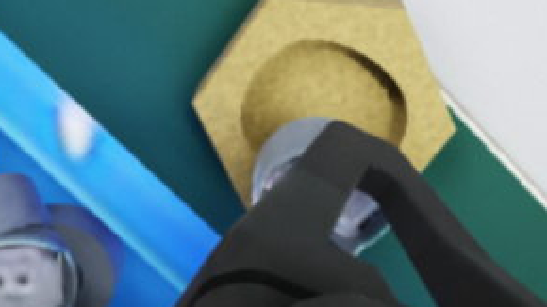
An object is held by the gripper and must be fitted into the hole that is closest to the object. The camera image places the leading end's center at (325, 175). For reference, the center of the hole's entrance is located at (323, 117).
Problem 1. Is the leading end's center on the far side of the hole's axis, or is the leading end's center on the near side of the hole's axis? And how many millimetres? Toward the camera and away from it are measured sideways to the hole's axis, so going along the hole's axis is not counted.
9 mm to the far side
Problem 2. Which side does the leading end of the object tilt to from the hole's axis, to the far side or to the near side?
Near side
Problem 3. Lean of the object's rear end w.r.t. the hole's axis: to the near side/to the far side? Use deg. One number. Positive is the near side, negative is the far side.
-12
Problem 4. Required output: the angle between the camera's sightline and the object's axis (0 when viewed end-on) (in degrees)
34
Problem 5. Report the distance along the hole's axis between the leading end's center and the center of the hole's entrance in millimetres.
8 mm
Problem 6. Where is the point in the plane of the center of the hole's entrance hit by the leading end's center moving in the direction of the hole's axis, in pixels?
(324, 160)
